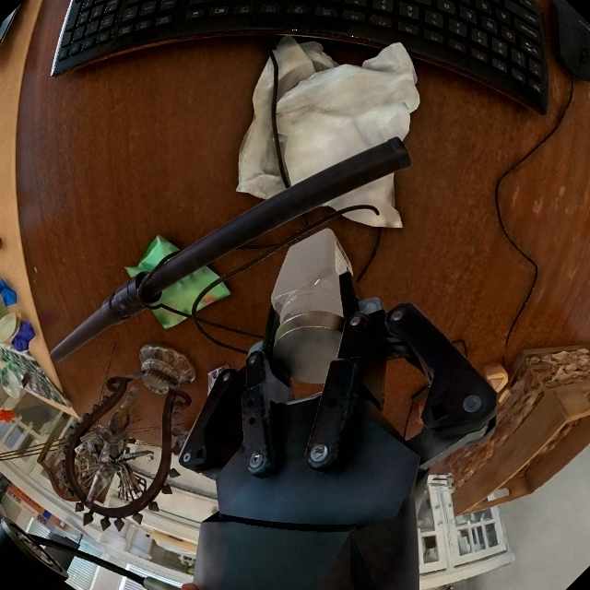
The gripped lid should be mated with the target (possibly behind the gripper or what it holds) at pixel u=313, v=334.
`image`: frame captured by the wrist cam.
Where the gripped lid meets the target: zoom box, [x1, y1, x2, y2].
[250, 280, 400, 430]
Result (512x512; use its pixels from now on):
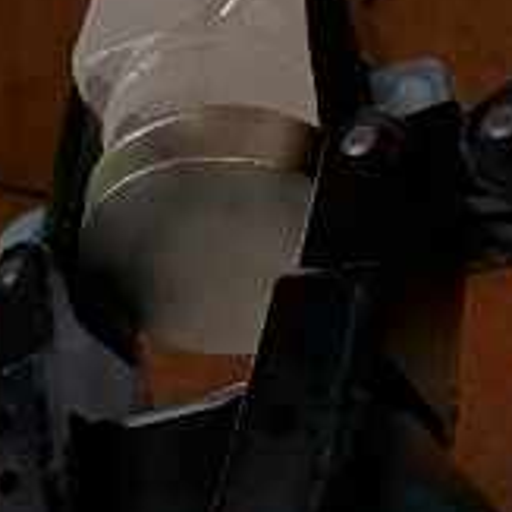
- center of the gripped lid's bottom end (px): (230, 216)
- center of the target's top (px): (215, 185)
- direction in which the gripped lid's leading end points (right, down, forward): [0.11, -0.59, 0.80]
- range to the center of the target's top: 14.6 cm
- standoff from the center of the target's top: 3.9 mm
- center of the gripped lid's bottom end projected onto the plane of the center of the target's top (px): (231, 200)
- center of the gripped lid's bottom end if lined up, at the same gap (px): (214, 201)
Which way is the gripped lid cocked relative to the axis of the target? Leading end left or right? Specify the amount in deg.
right, 1 degree
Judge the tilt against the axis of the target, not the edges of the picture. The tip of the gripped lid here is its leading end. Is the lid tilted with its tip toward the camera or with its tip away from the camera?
It's tilted 6° with its tip toward the camera.
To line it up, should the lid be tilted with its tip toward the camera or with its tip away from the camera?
Tilt it 6° with its tip away from the camera.
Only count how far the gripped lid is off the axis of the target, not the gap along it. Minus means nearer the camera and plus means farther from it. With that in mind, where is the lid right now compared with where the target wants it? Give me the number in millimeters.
+2.8 mm
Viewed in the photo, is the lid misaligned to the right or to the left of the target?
Right
